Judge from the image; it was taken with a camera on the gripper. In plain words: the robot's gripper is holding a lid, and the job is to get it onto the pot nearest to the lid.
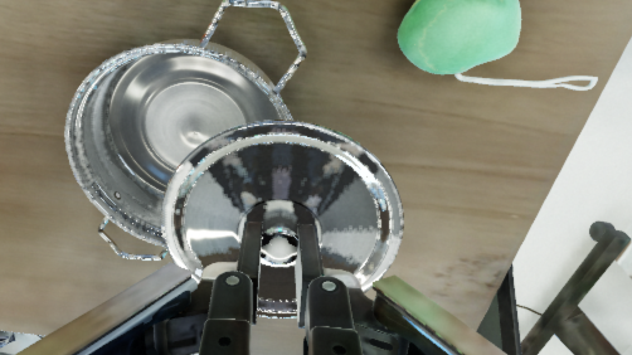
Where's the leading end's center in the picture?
[279, 229]
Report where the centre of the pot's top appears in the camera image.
[182, 162]
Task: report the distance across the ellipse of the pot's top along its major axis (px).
244 px
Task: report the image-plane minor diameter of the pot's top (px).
199 px
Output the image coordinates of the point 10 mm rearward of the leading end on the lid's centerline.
[279, 244]
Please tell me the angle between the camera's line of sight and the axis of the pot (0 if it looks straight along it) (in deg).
34 degrees
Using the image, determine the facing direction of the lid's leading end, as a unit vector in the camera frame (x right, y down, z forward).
[0.07, -0.48, 0.87]
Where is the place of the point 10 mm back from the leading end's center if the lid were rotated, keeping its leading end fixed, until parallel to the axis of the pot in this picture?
[278, 245]
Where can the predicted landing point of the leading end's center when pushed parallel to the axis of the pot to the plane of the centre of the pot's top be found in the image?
[280, 211]
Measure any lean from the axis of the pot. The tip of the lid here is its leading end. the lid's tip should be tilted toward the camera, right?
yes
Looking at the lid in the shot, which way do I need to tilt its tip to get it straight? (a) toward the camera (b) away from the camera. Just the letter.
a
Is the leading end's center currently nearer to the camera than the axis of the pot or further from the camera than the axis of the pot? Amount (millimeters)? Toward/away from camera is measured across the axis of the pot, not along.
further, 14.6 mm
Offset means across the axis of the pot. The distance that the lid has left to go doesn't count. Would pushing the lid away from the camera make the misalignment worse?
Yes
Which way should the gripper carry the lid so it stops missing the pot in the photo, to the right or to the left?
It should carry it to the left.
